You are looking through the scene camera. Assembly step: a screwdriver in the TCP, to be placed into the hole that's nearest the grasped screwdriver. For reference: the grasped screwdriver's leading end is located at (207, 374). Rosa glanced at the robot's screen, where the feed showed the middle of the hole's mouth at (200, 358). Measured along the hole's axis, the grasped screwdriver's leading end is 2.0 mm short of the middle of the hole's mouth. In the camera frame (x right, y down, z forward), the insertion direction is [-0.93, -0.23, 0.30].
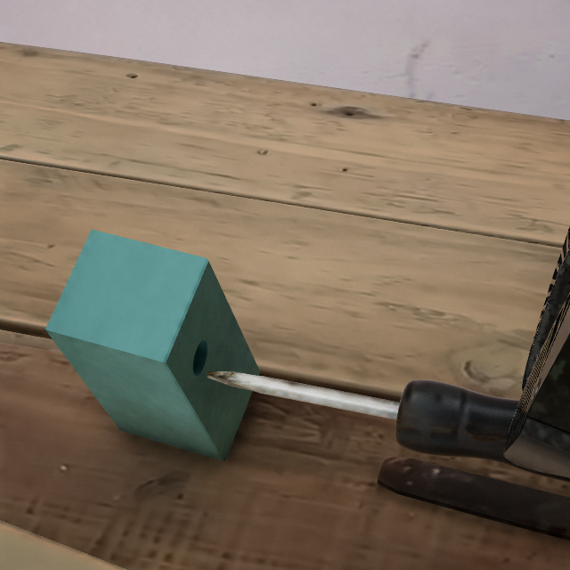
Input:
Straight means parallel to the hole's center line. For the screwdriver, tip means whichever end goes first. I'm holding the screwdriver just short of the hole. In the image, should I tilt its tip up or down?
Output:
Up
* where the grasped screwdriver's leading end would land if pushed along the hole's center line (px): (200, 372)
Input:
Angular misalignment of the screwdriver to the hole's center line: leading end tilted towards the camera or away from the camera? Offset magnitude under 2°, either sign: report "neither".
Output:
towards
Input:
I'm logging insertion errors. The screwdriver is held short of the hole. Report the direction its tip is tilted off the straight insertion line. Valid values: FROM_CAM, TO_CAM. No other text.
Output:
TO_CAM
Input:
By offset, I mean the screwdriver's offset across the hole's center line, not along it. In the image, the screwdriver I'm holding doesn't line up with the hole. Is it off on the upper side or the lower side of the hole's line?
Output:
lower
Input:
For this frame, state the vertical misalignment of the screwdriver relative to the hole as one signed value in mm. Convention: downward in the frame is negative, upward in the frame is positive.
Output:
-3.7 mm
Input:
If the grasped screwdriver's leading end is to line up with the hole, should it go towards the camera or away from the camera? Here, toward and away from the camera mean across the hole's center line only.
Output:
towards
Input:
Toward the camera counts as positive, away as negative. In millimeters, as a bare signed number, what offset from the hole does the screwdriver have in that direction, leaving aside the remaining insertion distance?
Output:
-3.4
